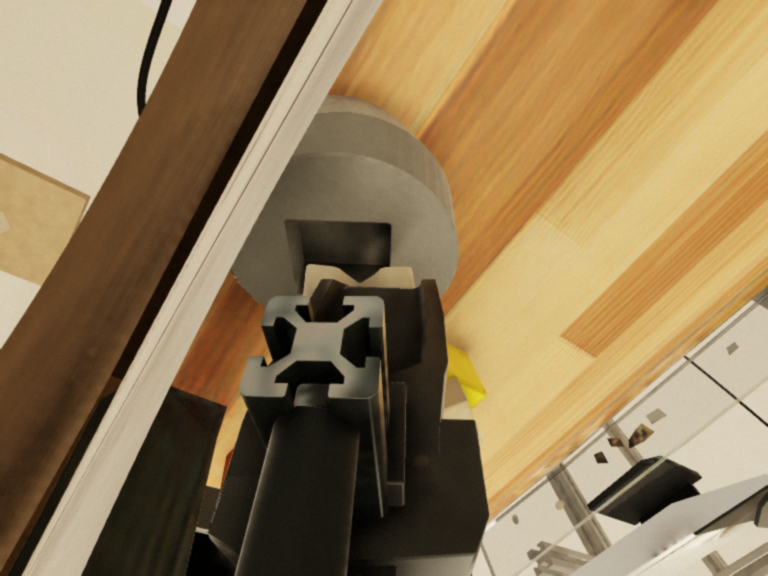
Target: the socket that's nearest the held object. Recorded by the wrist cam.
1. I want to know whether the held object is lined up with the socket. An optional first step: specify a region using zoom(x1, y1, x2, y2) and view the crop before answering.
zoom(180, 140, 490, 450)
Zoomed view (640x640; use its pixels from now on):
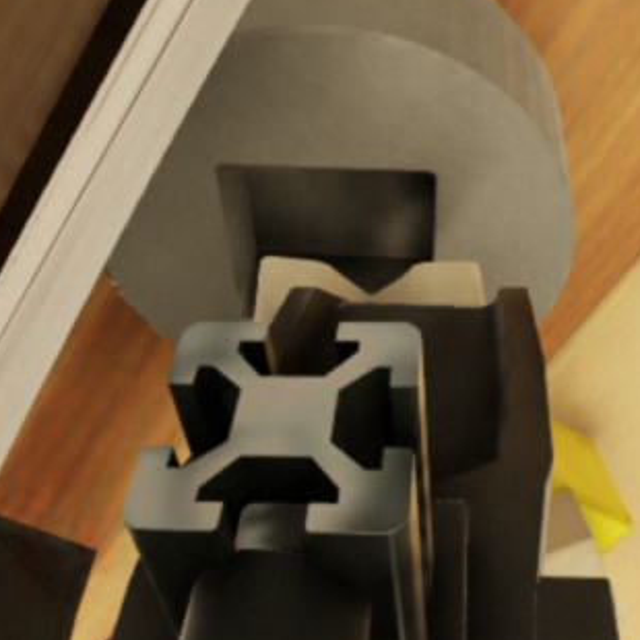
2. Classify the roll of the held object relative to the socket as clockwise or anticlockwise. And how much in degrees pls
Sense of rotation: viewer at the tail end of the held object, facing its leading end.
Clockwise, 3°
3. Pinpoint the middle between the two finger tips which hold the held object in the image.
(416, 419)
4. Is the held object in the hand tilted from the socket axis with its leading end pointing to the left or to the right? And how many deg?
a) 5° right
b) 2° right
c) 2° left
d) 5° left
d
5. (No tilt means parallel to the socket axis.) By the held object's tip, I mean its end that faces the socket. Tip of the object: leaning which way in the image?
Left
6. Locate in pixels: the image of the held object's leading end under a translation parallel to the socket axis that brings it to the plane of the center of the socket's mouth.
(377, 237)
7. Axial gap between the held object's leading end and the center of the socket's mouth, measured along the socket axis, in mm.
18 mm
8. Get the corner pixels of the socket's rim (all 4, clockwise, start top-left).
(214, 163), (439, 171), (431, 324), (240, 317)
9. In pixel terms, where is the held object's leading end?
(368, 336)
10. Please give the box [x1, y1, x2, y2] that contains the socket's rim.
[214, 163, 439, 324]
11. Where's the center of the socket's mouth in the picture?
(332, 250)
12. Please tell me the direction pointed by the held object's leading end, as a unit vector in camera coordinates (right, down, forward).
[-0.06, -0.67, 0.74]
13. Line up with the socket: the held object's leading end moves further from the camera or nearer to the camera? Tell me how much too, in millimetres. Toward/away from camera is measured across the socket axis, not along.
Further, 3 mm
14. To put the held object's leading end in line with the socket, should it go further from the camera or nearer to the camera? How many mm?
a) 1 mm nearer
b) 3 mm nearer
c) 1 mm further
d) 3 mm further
d
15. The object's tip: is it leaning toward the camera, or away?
away
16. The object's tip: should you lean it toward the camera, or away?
toward
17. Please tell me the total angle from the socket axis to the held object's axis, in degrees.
6°
